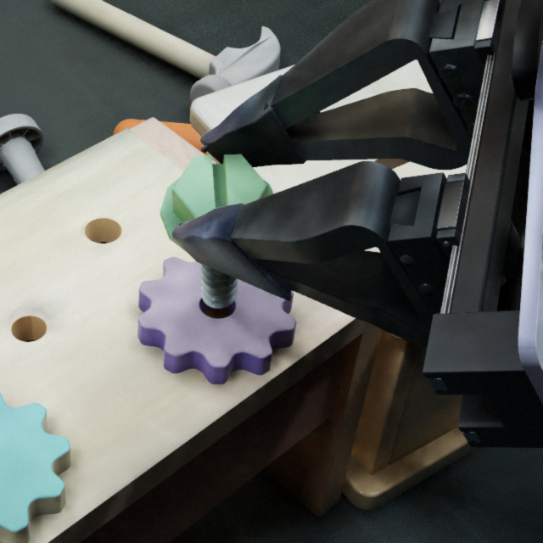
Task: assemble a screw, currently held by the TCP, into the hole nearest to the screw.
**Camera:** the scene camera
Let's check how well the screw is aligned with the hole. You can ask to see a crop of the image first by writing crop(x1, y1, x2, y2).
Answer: crop(170, 230, 270, 330)
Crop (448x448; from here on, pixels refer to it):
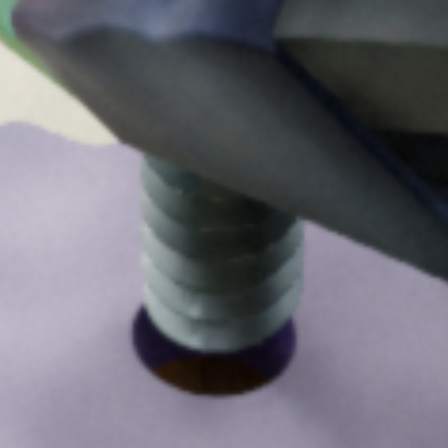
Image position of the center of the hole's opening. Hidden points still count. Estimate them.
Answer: (214,334)
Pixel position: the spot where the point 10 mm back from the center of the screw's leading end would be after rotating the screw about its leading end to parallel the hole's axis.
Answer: (225,204)
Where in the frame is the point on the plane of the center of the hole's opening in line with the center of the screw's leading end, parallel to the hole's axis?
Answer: (214,335)
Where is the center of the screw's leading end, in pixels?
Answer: (217,300)
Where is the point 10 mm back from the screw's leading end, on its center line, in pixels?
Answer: (217,225)
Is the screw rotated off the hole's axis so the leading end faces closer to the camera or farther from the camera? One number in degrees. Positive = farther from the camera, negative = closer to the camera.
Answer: 11
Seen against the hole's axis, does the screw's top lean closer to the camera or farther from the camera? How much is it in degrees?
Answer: closer, 11 deg
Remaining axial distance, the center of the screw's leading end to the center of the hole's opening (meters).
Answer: 0.0037 m
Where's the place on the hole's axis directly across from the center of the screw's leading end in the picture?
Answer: (217,300)
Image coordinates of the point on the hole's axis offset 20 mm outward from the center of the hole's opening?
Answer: (230,142)
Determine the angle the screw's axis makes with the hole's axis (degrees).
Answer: 11 deg
